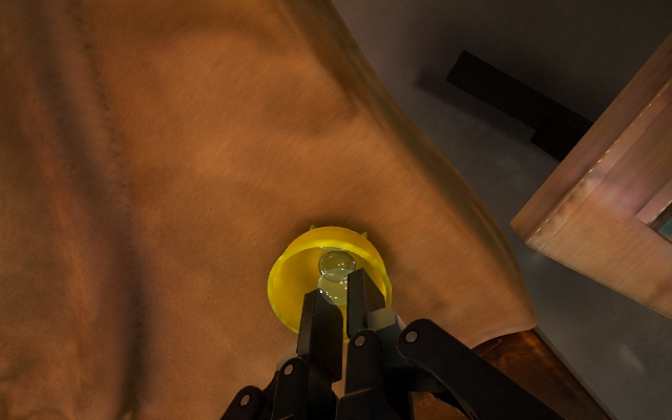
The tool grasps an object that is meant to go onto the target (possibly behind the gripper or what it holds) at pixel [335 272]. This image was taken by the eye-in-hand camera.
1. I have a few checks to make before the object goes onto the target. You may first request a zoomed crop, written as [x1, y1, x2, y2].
[270, 220, 390, 340]
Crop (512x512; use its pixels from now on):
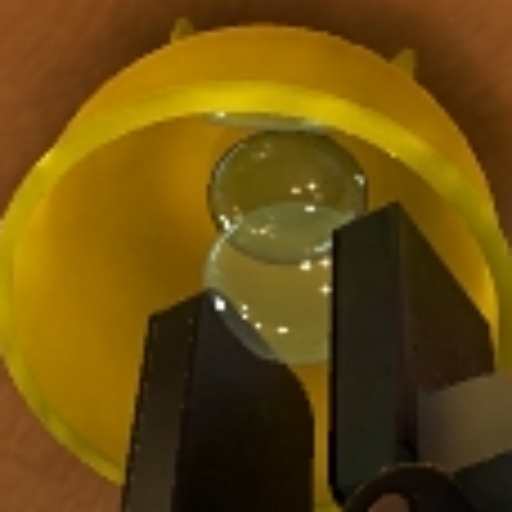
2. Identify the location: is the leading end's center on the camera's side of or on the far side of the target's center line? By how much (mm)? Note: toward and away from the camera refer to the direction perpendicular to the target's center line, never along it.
camera's side, 9.4 mm
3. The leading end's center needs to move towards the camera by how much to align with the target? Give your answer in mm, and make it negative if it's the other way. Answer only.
-9.4
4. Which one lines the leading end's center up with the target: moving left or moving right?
left
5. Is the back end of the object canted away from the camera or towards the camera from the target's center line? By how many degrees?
away, 2.4 deg
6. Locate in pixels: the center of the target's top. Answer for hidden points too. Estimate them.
(282,223)
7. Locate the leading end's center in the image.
(299,268)
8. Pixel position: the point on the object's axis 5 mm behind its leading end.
(295,297)
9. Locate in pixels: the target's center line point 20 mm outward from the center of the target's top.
(266,325)
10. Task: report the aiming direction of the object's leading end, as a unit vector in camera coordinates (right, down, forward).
[0.08, -0.46, 0.88]
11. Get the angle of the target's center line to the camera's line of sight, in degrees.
34.9 deg
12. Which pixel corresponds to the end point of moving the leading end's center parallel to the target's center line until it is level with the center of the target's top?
(313,163)
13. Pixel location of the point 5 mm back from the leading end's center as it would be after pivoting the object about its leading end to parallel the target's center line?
(295,296)
